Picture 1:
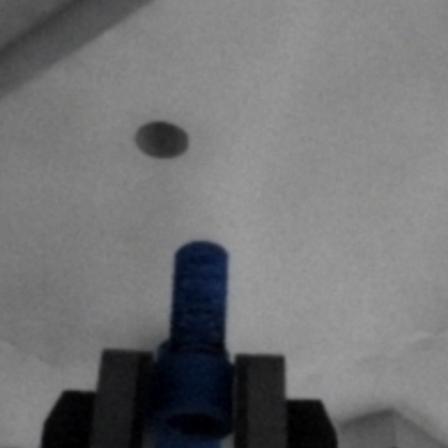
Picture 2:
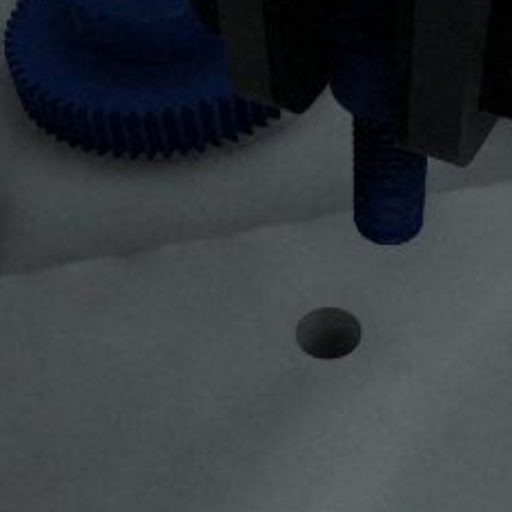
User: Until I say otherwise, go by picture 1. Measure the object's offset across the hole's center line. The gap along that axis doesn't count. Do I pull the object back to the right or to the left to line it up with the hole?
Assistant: left
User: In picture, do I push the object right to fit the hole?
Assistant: No
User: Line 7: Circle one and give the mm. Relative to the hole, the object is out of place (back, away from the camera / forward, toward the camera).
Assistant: Forward, toward the camera, 2.4 mm
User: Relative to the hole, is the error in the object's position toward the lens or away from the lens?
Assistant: Toward the lens
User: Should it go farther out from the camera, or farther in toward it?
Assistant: Farther out from the camera, 2.4 mm.
